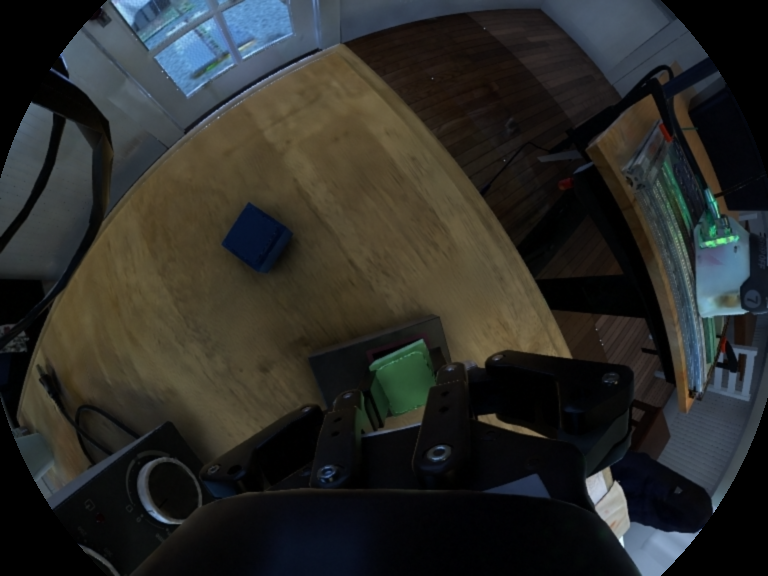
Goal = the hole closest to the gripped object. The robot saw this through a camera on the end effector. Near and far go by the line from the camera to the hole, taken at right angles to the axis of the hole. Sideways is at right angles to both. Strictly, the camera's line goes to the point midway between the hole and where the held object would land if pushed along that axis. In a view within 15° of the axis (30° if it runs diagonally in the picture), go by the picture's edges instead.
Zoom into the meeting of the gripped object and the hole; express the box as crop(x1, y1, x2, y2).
crop(330, 310, 470, 450)
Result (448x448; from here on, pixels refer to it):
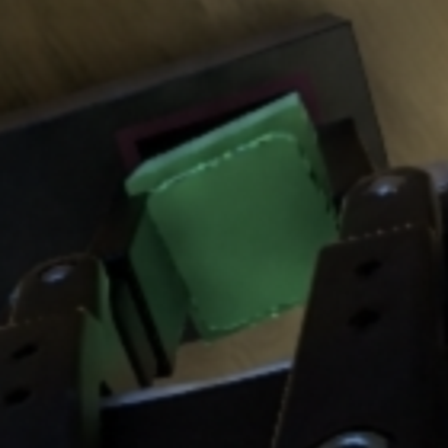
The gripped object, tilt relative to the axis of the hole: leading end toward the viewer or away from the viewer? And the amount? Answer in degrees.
12 deg away
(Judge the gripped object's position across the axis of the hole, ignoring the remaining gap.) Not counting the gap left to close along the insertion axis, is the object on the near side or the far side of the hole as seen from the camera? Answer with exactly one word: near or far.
far
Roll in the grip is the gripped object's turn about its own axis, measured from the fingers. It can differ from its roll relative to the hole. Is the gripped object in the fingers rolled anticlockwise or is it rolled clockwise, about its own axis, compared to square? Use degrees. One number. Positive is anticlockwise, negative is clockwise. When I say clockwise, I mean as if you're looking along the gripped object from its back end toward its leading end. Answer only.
9
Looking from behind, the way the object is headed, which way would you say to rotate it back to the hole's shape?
Clockwise.
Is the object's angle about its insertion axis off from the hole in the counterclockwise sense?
Yes.
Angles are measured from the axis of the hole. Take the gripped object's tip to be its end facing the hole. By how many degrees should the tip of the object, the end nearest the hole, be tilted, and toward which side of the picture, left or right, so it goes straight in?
9° to the left
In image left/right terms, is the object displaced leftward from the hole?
No
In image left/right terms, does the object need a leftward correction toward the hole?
Yes
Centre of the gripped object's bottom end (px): (255,203)
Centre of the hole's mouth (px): (240,192)
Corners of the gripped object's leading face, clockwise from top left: (142,163), (296,90), (368,240), (214,308)
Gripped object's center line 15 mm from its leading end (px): (251,222)
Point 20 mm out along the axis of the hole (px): (261,226)
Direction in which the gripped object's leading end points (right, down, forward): [0.14, 0.09, 0.99]
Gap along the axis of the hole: 6 mm
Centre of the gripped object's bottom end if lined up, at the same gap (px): (245,201)
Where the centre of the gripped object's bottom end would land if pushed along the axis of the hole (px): (249,194)
